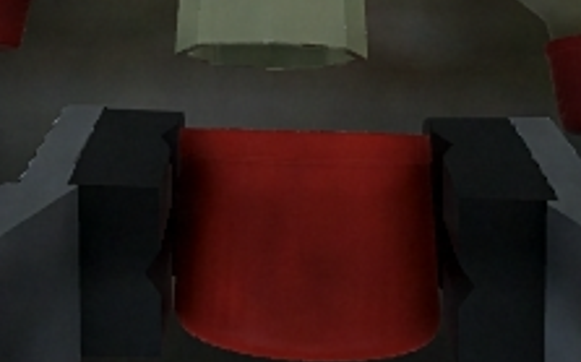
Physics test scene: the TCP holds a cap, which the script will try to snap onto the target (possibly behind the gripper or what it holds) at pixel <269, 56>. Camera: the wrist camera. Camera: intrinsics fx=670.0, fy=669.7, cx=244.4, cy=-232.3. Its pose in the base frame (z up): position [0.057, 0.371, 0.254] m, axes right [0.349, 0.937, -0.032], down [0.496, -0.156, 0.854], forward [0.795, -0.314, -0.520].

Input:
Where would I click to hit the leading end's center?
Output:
x=302, y=130
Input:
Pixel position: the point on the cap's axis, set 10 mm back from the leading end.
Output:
x=304, y=228
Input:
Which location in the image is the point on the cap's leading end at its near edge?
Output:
x=306, y=131
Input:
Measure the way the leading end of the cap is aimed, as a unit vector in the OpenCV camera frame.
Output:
[0.02, -0.88, 0.47]
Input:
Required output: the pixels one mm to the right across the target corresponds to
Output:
7.5
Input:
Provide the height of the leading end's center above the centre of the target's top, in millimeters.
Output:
9
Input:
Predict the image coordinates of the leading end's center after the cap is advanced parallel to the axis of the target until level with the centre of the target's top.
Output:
x=301, y=55
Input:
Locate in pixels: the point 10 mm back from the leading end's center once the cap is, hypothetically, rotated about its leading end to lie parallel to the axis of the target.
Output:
x=303, y=228
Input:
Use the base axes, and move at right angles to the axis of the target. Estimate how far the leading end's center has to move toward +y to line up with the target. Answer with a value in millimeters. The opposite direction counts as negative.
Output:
-5
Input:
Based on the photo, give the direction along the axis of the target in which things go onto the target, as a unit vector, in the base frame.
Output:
[0.00, 0.00, -1.00]
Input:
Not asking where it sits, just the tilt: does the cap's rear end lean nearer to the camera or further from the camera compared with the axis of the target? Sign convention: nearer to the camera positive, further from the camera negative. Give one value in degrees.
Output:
-3.1
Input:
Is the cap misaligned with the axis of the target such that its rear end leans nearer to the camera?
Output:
no
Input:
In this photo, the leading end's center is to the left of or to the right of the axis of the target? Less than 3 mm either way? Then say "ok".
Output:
right
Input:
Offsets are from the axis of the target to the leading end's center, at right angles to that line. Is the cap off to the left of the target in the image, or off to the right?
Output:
It's off to the right.
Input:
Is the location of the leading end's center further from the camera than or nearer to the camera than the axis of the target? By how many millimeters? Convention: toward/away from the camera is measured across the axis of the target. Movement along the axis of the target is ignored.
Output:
Can't tell exactly from this view: somewhere between 5 mm nearer and 5 mm further. I'd look again from closer, or from another side.
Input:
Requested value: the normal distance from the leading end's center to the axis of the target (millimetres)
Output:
5
